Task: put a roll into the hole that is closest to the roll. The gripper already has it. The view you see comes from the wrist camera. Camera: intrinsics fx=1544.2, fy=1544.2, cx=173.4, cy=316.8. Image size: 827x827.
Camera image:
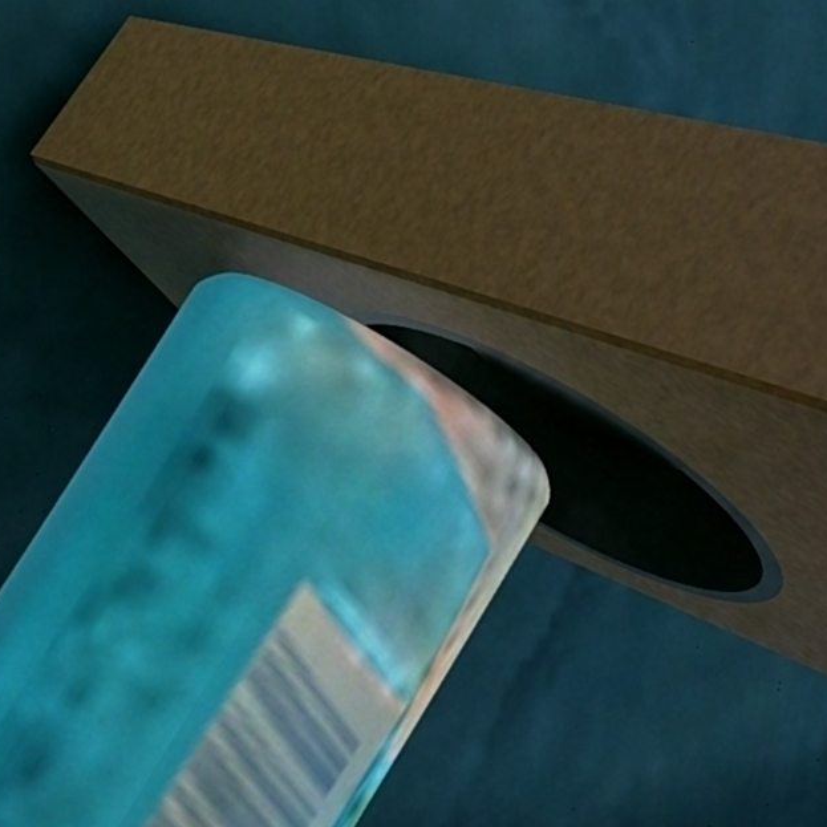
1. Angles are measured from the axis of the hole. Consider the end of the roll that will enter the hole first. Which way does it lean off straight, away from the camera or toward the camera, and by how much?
Toward the camera, 4°
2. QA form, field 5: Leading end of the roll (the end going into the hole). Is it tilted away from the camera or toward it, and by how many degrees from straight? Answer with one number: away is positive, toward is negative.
-4°
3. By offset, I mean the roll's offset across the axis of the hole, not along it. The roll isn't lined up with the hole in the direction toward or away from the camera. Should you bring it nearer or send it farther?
Farther
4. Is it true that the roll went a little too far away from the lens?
No
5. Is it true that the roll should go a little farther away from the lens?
Yes
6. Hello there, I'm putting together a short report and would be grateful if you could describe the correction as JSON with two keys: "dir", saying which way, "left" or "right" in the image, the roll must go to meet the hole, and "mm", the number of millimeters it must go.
{"dir": "right", "mm": 19.5}
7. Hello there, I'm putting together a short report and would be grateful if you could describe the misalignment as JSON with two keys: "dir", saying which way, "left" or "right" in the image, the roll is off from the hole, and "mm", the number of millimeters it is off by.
{"dir": "left", "mm": 19.5}
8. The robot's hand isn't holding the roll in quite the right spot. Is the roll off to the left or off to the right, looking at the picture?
It's off to the left.
